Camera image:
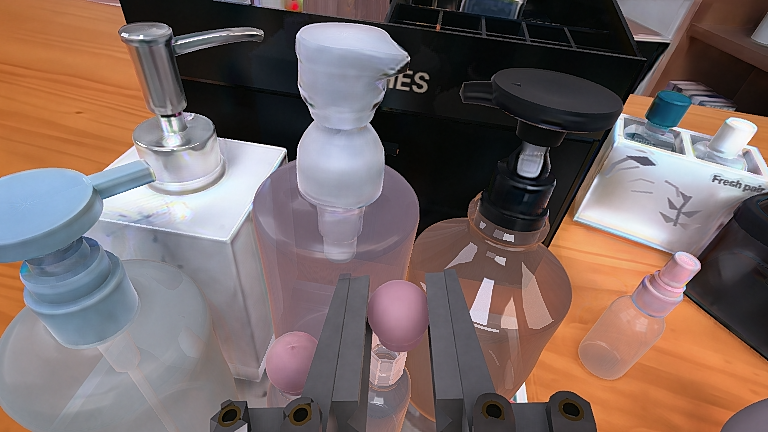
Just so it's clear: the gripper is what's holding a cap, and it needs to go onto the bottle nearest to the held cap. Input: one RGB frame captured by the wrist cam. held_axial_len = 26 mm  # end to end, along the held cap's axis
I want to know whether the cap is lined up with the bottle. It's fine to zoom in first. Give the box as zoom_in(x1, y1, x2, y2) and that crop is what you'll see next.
zoom_in(350, 290, 470, 410)
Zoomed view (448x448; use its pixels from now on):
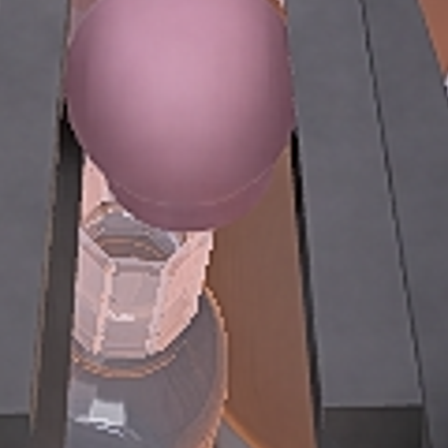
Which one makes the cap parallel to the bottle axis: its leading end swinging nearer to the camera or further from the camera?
further
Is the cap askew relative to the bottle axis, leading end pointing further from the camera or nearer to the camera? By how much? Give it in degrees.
nearer, 4°
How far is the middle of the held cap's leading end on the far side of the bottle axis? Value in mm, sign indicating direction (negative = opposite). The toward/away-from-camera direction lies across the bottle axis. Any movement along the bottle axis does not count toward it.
1
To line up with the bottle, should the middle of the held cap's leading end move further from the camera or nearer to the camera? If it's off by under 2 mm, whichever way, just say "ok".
ok
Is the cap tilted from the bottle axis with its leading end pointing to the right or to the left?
right
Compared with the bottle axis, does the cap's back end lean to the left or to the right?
left
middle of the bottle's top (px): [139, 199]
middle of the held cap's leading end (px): [188, 160]
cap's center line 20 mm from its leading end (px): [179, 37]
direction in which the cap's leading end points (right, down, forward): [0.07, 0.81, 0.58]
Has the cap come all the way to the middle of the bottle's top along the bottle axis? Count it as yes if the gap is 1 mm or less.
no
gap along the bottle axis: 9 mm
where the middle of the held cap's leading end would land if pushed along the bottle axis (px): [180, 201]
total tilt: 11°
